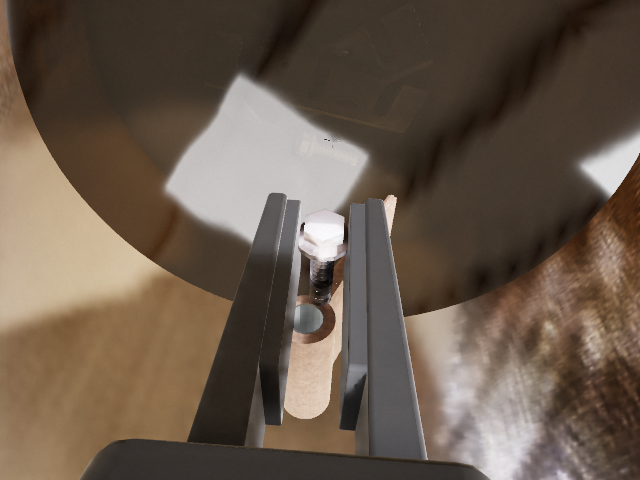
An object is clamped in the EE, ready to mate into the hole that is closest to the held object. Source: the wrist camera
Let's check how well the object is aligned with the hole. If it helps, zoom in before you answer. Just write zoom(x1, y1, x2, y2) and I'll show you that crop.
zoom(240, 220, 420, 400)
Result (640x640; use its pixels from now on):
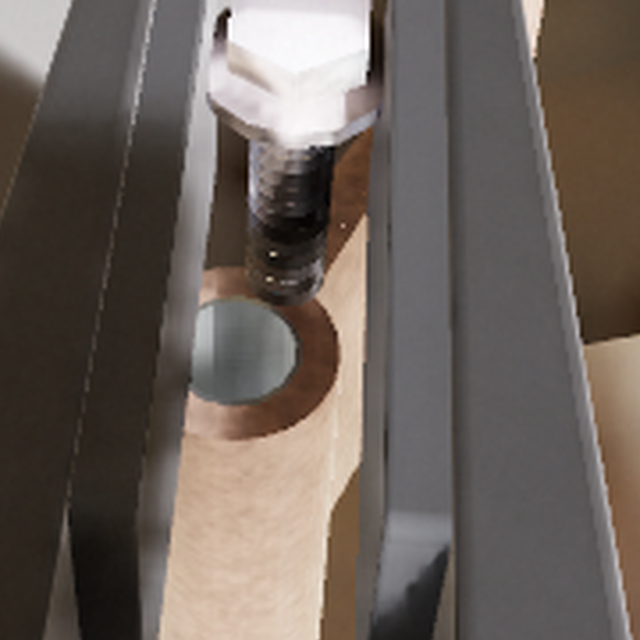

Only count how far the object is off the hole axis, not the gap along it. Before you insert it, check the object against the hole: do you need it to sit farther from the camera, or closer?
Closer

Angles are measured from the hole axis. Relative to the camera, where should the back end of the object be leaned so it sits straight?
Away from the camera

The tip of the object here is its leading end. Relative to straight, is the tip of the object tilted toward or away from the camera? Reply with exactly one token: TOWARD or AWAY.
AWAY

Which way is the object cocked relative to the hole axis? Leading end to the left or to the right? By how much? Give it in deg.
0°

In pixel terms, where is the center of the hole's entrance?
(235, 349)

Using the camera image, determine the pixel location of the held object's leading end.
(285, 280)

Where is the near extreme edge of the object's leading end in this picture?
(284, 314)

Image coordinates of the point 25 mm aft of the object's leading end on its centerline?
(298, 43)

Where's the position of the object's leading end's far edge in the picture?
(285, 248)

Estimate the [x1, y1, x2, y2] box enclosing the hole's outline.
[175, 301, 295, 400]

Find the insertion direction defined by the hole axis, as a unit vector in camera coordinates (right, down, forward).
[-0.03, 0.71, 0.70]

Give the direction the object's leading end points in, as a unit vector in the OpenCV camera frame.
[-0.03, 0.68, 0.73]

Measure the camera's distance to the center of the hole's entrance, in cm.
12.0 cm

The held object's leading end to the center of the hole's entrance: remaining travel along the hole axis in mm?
2.3 mm

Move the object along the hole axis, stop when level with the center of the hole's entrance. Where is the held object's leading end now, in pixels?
(284, 300)

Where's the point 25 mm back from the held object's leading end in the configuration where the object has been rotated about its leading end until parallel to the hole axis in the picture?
(295, 30)

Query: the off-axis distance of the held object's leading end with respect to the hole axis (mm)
5.7 mm
